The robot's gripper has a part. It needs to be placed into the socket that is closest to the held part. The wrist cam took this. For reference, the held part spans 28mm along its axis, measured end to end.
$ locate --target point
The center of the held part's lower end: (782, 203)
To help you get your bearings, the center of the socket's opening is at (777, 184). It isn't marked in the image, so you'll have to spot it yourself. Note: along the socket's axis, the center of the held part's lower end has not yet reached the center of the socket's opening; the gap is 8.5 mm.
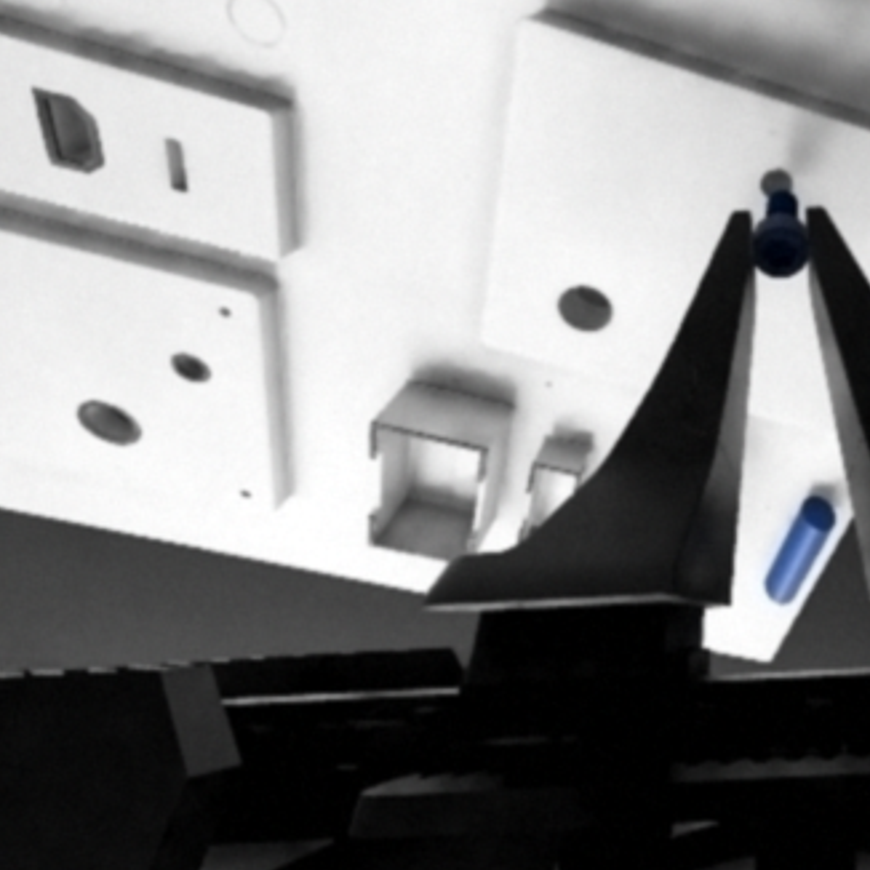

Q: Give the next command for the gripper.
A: Shift the part 2 mm left and 2 mm toward the camera. Then guide it straight in.
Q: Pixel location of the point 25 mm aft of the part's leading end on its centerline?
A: (780, 246)
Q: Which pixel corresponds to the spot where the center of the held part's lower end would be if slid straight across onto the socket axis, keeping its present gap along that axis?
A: (776, 196)
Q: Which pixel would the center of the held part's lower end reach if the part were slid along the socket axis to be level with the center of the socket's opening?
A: (782, 191)
